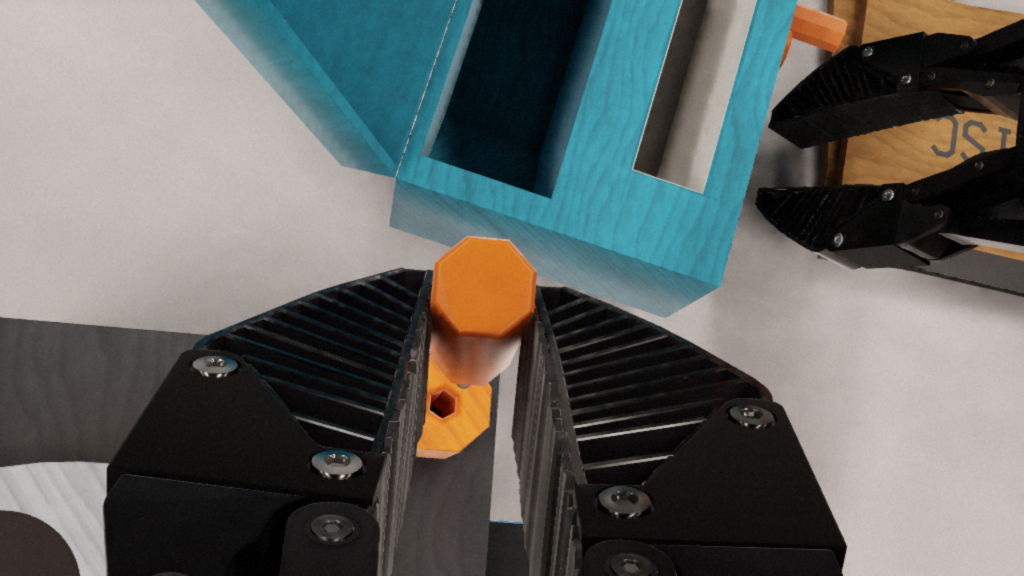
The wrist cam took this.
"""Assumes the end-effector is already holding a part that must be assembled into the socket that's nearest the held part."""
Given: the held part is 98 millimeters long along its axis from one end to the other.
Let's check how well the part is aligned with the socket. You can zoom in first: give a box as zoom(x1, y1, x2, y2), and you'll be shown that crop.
zoom(380, 320, 500, 440)
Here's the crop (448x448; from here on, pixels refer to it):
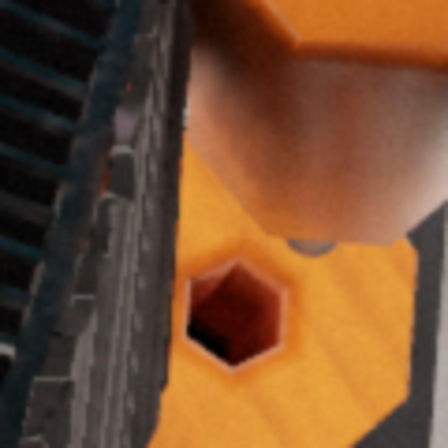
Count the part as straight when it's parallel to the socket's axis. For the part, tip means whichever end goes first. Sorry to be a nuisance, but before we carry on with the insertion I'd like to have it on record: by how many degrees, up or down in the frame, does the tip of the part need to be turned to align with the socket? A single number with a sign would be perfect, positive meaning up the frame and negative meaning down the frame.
+1.7°
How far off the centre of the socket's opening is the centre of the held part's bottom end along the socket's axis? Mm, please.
Unclear from nearly end-on: probably 6 to 34 mm. A look from the side would settle it.
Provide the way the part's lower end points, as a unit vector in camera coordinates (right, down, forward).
[-0.07, 0.21, 0.97]
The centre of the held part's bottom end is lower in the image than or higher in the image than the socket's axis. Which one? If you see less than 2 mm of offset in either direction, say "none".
Higher
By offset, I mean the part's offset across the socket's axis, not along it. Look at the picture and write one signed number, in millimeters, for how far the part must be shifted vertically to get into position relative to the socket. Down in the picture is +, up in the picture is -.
+3.2 mm
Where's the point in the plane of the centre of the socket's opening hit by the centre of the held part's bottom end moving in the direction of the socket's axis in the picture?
(284, 259)
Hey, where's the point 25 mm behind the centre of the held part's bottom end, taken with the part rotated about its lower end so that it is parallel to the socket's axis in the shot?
(357, 182)
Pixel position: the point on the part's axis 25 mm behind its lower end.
(325, 168)
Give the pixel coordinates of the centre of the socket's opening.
(238, 310)
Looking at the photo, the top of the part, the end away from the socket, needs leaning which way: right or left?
right
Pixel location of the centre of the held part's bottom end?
(311, 230)
